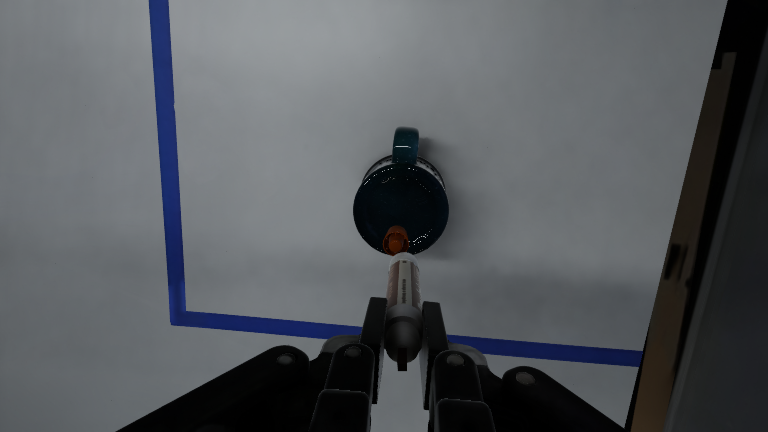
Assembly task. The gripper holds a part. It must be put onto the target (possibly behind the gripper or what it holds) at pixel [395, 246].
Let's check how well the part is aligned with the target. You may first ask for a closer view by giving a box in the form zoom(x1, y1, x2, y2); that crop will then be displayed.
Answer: zoom(360, 220, 460, 320)
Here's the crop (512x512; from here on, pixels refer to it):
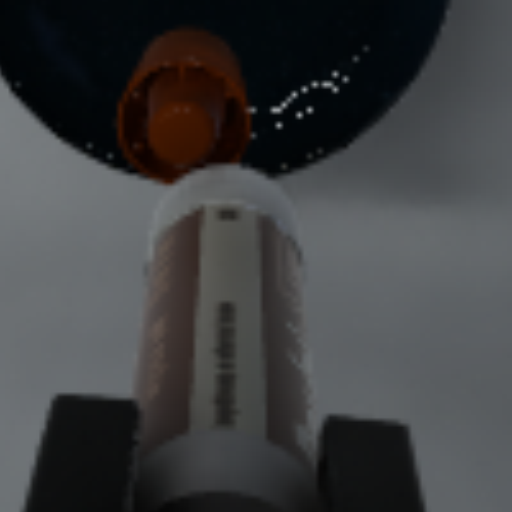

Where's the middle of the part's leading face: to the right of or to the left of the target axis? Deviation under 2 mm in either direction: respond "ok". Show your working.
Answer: Leading end at (225, 236), target at (182, 137)
Gap along the axis ≈ 23.3 mm
Pushed straight on, it lands at (227, 173)
Its miss has a component of 47.4 px to the right
Scale that way ≈ 7.59 px/mm
Offset = 47.4 / 7.59 = 6.2 mm
So: right

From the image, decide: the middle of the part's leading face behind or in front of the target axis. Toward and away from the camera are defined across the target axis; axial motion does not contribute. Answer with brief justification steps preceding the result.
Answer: Leading end at (225, 236), target at (182, 137)
Gap along the axis ≈ 23.3 mm
Pushed straight on, it lands at (227, 173)
Its miss has a component of 32.9 px away from the viewer
Scale that way ≈ 7.22 px/mm
Offset = 32.9 / 7.22 = 4.6 mm
So: behind

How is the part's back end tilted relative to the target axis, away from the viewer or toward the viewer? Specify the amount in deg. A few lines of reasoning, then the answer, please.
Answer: Leading end at (225, 236)
50 mm back along its center line: (223, 388)
If it were straight, that would be at (220, 423)
The difference has a component of 34.8 px toward the viewer
At about 9.7 px/mm, that's 34.8 / 9.7 = 3.6 mm
Its back end leans asin(3.6 / 50) = 4° that way, so its leading end points away from the viewer
So: toward, 4 deg

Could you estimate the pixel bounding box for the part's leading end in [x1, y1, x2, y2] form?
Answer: [151, 164, 299, 307]

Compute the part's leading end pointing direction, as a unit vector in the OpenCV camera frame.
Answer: [0.06, -0.16, 0.99]
